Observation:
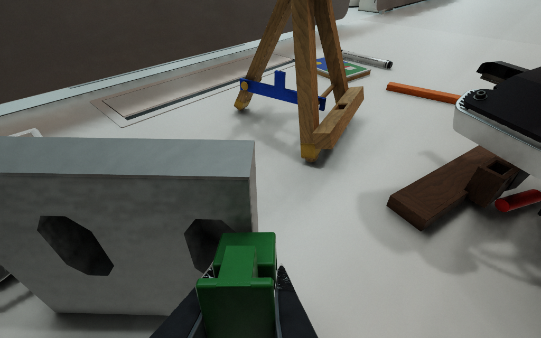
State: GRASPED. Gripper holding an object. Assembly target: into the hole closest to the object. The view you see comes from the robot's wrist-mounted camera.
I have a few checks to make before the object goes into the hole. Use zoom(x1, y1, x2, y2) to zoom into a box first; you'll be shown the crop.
zoom(140, 108, 370, 338)
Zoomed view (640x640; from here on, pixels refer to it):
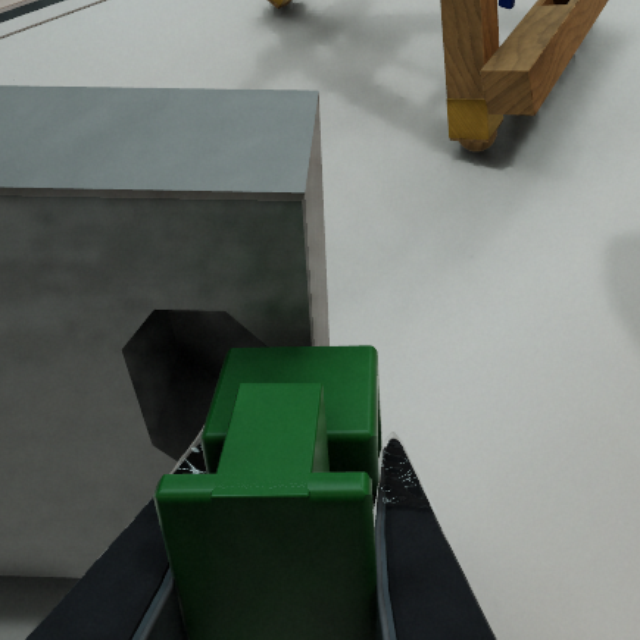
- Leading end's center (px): (309,414)
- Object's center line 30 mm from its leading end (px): (284,602)
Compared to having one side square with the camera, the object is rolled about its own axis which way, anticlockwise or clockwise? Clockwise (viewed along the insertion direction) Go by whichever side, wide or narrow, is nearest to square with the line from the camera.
Anticlockwise
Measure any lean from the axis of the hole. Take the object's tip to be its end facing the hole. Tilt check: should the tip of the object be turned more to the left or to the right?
left
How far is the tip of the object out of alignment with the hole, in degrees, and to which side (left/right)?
2 degrees, right
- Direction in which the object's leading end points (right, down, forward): [0.03, -0.43, 0.90]
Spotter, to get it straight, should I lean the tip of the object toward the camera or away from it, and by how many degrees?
Toward the camera, 13°
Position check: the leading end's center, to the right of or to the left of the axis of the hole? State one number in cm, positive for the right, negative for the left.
1.6
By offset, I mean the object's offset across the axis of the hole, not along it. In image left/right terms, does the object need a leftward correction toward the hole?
Yes
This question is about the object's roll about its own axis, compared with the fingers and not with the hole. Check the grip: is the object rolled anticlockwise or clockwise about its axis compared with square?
Anticlockwise
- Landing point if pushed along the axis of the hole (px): (311,385)
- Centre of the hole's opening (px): (209,402)
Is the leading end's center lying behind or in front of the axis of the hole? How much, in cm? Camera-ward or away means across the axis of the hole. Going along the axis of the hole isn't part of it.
In front, 0.8 cm
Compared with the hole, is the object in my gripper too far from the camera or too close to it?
It's too close to the camera.
